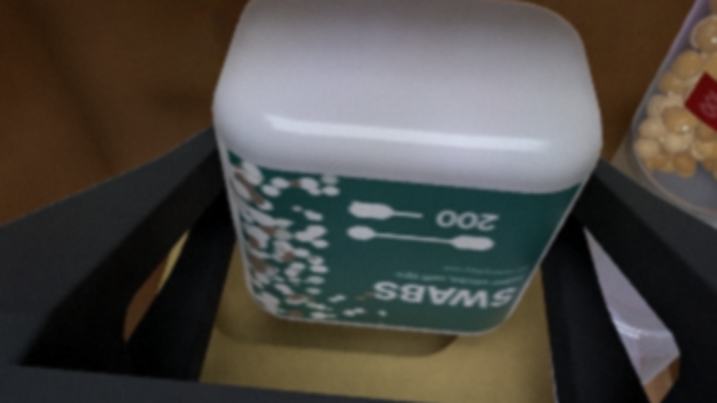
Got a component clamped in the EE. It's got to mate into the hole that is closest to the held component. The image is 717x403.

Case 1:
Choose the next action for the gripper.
Swing the component's tail end 3° left, pivoting on its leading end. Move the component 11.0 mm left. Then push it straight in.

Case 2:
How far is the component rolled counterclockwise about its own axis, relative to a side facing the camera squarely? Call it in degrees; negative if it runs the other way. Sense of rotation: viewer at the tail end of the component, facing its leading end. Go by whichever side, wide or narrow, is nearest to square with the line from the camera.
+5
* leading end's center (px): [383, 244]
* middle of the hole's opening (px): [339, 267]
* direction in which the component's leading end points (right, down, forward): [-0.07, 0.66, 0.75]
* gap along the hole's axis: 11.0 mm
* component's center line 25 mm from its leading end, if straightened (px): [385, 186]
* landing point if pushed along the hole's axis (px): [382, 266]
